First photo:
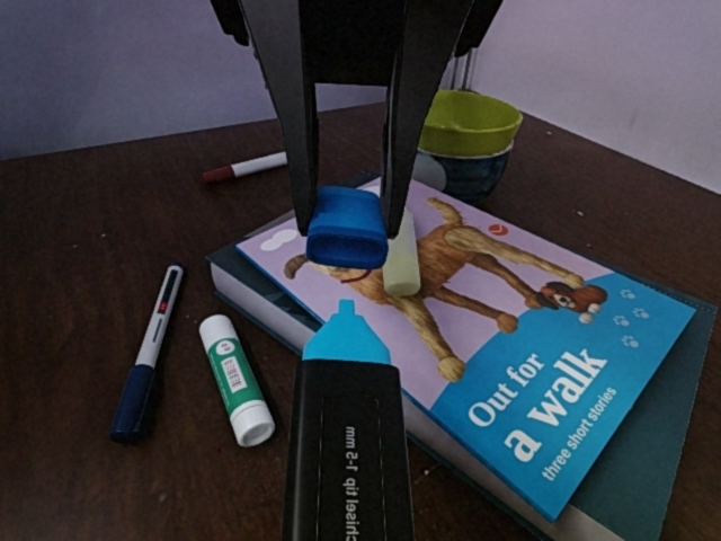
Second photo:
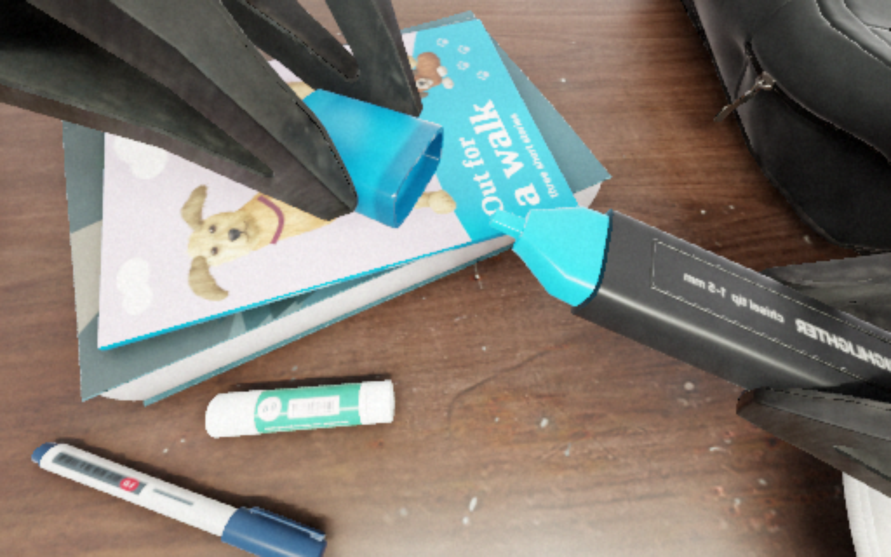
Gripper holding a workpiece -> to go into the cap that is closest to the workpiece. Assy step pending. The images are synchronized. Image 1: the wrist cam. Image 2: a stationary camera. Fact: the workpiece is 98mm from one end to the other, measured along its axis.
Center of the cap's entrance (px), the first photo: [347, 252]
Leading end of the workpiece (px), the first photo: [346, 299]
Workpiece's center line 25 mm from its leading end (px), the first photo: [346, 373]
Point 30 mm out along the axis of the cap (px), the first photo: [346, 319]
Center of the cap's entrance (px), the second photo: [420, 176]
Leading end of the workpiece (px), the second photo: [490, 215]
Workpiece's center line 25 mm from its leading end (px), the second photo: [589, 259]
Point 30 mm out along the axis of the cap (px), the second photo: [546, 224]
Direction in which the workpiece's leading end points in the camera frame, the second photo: [-0.91, -0.41, 0.03]
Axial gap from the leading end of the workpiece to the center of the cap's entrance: 17.6 mm
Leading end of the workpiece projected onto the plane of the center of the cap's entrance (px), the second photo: [420, 189]
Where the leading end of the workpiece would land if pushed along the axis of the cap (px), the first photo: [346, 262]
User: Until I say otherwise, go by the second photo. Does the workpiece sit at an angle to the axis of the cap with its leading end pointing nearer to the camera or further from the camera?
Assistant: Nearer
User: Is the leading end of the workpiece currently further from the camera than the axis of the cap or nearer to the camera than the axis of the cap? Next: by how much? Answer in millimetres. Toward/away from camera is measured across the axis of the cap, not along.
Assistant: 3.6 mm further
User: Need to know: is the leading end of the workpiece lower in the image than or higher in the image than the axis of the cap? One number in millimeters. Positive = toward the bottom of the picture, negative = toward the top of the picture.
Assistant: 2.6
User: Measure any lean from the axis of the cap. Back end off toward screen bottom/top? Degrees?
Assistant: Toward screen bottom, 3°
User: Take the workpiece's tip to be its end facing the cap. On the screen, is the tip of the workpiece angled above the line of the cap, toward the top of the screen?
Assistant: Yes
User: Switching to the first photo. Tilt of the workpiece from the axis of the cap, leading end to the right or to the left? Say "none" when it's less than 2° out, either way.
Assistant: none
